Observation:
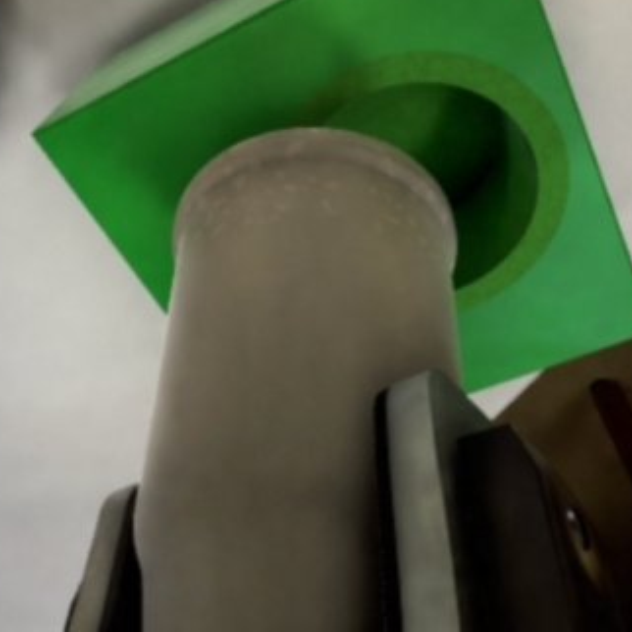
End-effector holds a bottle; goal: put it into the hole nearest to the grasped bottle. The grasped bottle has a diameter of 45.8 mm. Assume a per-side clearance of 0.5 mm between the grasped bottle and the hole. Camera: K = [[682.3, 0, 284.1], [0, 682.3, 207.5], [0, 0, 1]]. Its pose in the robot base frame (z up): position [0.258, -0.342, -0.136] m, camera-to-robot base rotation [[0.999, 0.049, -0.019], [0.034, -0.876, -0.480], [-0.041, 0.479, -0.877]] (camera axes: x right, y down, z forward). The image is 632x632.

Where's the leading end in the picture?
[313, 238]
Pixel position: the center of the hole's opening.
[413, 199]
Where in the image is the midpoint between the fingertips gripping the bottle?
[301, 456]
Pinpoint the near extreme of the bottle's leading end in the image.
[288, 125]
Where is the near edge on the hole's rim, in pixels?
[402, 83]
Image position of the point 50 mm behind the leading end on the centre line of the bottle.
[304, 546]
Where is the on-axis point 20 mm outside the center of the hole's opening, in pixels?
[428, 256]
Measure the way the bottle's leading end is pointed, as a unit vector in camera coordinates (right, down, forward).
[0.05, -0.66, 0.75]
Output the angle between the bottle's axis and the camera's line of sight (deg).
43.6°
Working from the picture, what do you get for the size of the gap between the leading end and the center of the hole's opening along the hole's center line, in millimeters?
19.0 mm
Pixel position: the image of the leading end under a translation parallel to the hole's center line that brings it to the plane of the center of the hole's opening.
[313, 186]
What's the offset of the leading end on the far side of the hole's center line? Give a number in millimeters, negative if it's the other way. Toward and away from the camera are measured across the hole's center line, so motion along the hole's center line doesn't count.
-5.7
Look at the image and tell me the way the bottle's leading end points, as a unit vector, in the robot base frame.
[0.00, 0.22, -0.98]
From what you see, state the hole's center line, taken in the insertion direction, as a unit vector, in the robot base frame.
[0.00, 0.00, -1.00]
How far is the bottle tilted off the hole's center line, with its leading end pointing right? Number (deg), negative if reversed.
2.8
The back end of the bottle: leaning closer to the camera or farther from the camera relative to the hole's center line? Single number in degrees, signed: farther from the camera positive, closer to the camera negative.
12.2
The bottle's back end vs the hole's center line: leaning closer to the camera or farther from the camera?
farther
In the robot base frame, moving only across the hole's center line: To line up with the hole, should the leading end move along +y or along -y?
-y
